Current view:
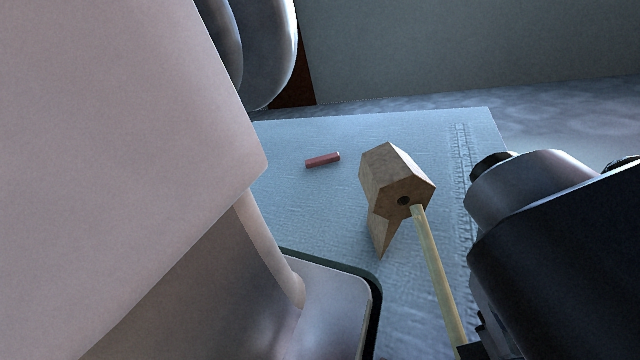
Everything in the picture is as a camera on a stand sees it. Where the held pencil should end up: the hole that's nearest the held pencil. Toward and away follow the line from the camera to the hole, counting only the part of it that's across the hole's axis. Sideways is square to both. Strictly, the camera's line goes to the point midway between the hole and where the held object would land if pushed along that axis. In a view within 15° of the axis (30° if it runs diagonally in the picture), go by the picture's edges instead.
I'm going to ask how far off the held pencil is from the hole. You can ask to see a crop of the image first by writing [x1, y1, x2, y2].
[370, 190, 470, 290]
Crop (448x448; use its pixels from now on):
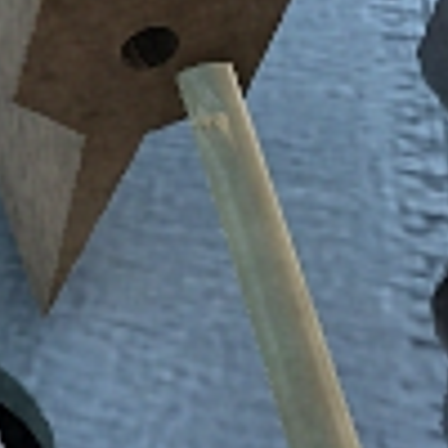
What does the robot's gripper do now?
Swing the held pencil's rear end 14 degrees right and 22 degrees towards the camera, pivoting on its leading end. Shift the held pencil 5 mm left. Then guide it straight in.
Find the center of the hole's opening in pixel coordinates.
(149, 48)
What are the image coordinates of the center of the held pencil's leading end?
(204, 72)
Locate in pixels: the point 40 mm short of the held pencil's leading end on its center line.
(303, 383)
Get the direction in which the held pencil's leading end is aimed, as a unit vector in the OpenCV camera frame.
[-0.08, -0.88, 0.46]
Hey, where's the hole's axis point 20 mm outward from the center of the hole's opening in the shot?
(210, 149)
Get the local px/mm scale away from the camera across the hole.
4.6
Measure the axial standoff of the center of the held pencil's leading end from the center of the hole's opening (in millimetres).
8 mm
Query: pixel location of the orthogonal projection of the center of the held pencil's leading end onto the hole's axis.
(172, 86)
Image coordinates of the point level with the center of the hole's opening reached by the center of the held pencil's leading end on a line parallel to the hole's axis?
(179, 34)
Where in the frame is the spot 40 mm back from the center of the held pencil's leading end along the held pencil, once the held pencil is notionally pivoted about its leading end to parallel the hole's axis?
(376, 333)
